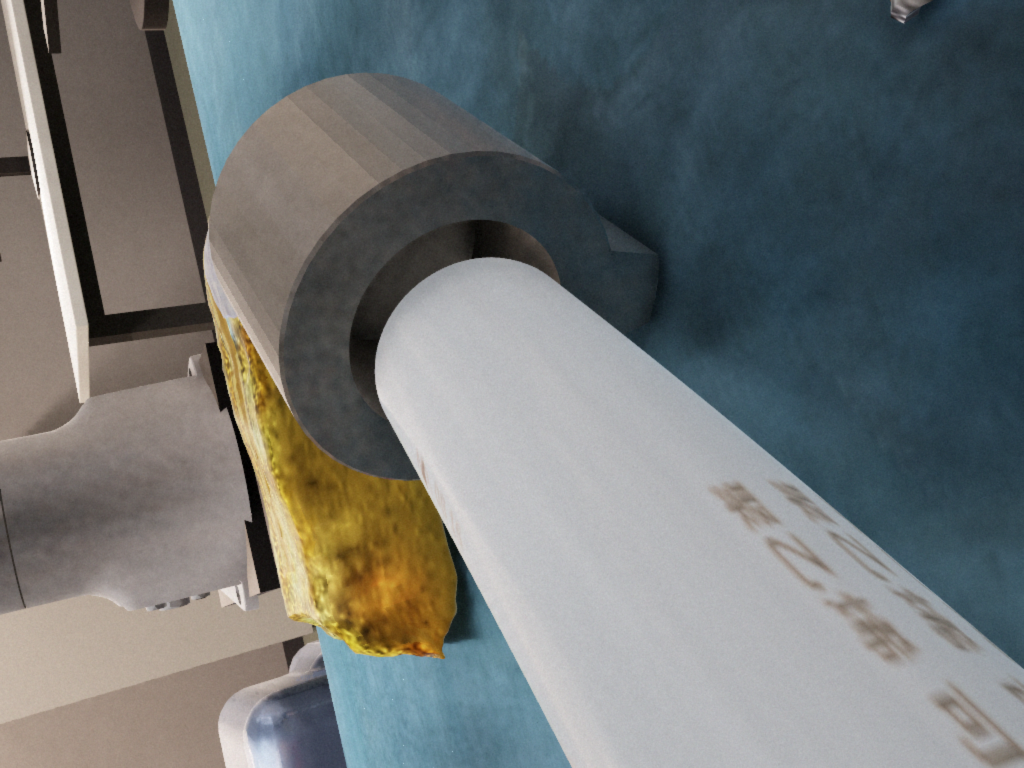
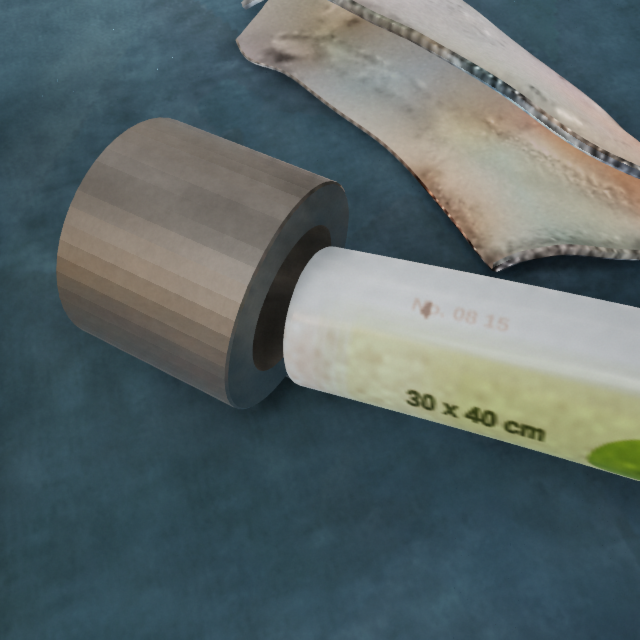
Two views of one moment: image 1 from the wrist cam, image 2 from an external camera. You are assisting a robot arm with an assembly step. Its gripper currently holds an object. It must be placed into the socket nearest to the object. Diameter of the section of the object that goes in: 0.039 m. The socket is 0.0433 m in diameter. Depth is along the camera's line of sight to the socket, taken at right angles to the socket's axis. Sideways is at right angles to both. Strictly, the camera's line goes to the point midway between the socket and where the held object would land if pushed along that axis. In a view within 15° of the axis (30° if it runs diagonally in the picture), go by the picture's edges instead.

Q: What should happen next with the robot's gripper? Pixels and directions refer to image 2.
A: Swing the object's rear end 9.7° toward the bottom of the picture and 4.3° away from the viewer, pivoting on its leading end. Shift the object 2.0 mm toward the top of the picture. Then guide it straight in.
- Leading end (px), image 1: [477, 357]
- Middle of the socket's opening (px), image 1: [460, 331]
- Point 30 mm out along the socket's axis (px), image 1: [540, 417]
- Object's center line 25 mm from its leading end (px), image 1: [527, 418]
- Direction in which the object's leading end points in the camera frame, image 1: [-0.34, -0.41, 0.84]
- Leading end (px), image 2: [311, 314]
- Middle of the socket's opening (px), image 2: [294, 299]
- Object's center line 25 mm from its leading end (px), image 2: [399, 336]
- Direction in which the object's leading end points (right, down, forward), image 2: [-0.92, -0.23, 0.33]
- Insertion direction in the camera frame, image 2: [-0.88, -0.40, 0.26]
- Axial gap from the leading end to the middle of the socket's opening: 6.4 mm
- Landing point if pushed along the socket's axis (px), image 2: [290, 305]
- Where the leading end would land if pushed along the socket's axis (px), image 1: [462, 340]
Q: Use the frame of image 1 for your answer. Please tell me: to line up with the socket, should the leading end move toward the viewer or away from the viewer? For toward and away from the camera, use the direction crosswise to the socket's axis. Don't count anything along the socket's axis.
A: Toward
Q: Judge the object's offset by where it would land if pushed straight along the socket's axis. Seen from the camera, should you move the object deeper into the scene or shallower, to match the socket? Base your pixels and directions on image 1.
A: Shallower
